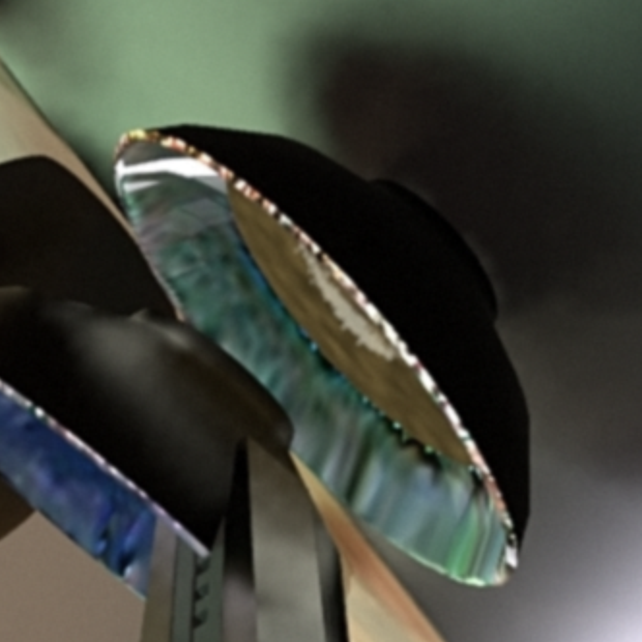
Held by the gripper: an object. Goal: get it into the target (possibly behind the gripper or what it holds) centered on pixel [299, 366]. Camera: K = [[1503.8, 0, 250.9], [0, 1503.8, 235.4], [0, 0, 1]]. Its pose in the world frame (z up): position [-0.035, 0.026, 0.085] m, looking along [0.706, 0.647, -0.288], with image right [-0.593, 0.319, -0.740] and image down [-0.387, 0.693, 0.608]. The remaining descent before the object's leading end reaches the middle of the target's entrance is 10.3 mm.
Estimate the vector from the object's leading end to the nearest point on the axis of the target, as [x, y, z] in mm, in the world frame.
[-5.4, 4.4, 0.0]
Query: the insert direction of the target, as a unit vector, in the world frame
[0.00, 0.00, -1.00]
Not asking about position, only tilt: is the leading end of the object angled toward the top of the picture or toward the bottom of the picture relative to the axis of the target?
up
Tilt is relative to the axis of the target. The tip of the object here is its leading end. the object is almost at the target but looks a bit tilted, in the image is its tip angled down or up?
its tip is angled up.
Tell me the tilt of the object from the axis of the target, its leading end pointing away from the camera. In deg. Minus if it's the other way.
+2
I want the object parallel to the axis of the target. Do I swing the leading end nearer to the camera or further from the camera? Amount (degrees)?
2° nearer
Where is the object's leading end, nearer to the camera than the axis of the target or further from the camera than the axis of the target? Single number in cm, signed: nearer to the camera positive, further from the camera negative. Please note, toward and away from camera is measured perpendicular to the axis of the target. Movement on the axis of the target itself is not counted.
-0.06
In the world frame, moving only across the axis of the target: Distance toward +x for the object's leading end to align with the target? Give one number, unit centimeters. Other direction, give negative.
-0.54
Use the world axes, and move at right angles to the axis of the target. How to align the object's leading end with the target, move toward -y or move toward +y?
+y
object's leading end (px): (216, 375)
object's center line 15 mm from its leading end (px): (151, 453)
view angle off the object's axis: 76°
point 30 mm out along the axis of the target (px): (145, 500)
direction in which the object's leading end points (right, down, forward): [0.61, -0.72, 0.32]
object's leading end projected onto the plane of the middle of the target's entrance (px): (268, 331)
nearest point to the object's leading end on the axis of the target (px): (247, 411)
